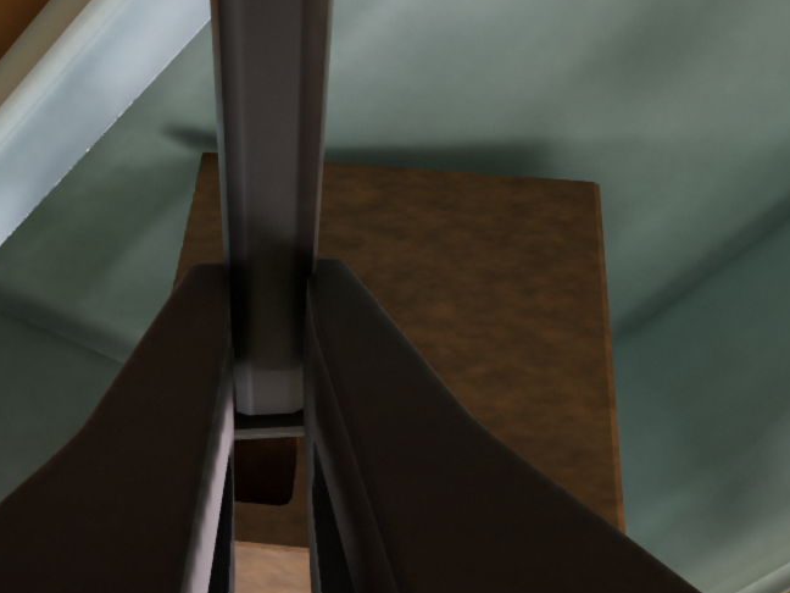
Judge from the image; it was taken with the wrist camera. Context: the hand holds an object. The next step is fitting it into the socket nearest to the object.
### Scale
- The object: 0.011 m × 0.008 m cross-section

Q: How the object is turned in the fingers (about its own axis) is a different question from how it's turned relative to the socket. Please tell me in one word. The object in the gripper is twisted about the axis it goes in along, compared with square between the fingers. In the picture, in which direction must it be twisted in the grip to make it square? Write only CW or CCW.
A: CW
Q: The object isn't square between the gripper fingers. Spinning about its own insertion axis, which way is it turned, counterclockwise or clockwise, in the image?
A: counterclockwise
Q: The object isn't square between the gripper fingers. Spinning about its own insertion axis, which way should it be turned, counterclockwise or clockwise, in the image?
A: clockwise
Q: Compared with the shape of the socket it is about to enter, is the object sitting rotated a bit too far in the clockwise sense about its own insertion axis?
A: No
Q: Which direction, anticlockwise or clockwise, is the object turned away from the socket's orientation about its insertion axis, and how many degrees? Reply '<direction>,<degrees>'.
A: anticlockwise,10
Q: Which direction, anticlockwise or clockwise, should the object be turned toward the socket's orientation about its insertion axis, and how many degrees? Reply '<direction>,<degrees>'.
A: clockwise,10
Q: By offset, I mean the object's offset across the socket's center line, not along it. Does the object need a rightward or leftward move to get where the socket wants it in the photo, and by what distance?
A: Leftward, 1.8 mm
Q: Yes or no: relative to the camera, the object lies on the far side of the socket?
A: No
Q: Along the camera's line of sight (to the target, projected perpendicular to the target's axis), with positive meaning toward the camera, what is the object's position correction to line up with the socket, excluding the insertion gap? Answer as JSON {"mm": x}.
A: {"mm": -3.5}
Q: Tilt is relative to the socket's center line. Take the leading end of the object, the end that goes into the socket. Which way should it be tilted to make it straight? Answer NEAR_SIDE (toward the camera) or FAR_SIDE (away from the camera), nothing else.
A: NEAR_SIDE
